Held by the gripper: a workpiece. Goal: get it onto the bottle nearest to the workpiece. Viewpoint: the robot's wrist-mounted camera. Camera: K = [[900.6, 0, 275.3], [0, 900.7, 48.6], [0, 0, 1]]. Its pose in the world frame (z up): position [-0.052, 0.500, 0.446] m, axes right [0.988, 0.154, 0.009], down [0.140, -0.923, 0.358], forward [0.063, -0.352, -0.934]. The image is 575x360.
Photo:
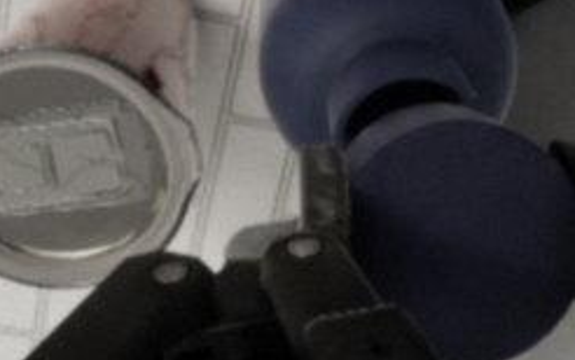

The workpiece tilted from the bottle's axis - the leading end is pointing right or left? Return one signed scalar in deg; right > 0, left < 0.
-5

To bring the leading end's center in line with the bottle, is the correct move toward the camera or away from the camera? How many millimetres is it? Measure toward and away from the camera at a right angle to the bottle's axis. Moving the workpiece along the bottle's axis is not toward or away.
Away, 2.8 mm

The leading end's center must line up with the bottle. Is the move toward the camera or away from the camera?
Away

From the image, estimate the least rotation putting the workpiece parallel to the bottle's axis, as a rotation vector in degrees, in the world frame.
[18, 3, 0]

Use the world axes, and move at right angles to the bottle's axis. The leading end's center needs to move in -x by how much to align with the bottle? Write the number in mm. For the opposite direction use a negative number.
-1.2

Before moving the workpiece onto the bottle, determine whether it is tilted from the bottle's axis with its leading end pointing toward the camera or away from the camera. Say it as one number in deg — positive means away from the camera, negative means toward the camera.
17

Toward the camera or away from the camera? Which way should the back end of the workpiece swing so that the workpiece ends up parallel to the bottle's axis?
Away

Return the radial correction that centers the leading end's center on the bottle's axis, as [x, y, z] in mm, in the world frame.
[1.2, -2.5, 0.0]

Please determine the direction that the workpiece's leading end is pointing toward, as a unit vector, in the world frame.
[0.06, -0.31, -0.95]
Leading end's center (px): [433, 209]
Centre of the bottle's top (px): [411, 142]
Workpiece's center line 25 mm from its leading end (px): [459, 243]
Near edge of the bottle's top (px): [388, 74]
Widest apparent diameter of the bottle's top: 158 px
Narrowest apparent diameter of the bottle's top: 138 px
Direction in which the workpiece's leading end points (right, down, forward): [0.00, -0.05, 1.00]
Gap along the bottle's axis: 34.2 mm
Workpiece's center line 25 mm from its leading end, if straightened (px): [458, 286]
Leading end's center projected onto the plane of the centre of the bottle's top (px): [408, 132]
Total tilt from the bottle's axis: 18°
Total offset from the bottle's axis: 2.8 mm
